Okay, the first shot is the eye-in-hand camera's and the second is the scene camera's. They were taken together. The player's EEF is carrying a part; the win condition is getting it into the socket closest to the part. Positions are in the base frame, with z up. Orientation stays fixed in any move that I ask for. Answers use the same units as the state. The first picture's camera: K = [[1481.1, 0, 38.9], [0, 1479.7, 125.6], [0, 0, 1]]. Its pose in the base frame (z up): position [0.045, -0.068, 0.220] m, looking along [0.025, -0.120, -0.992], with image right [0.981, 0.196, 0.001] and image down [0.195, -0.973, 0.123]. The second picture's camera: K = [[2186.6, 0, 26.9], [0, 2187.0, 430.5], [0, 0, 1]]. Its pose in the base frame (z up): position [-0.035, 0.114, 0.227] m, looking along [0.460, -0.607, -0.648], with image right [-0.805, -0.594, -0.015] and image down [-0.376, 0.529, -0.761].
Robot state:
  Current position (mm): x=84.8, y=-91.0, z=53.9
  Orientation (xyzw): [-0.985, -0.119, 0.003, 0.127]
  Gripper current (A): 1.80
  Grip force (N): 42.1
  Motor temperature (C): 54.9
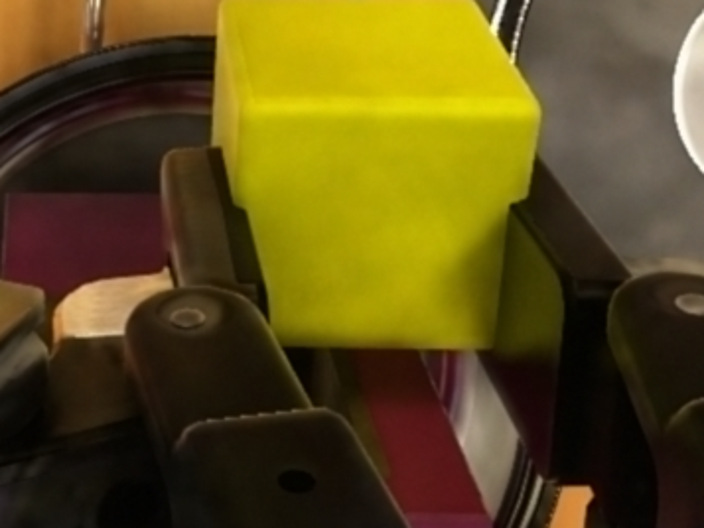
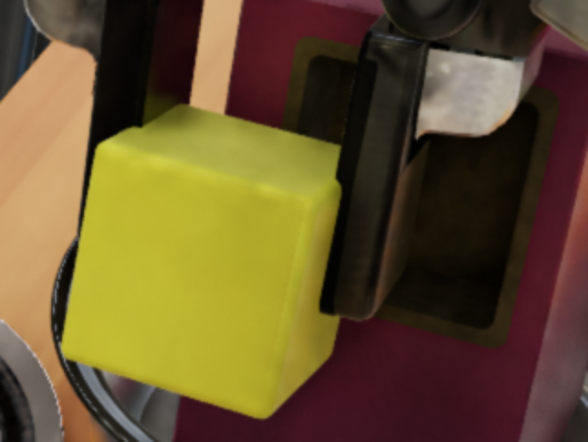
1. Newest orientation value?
[-0.985, -0.119, 0.003, 0.127]

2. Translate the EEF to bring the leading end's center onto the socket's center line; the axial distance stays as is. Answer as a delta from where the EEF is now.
x=-16.3, y=-5.2, z=6.7
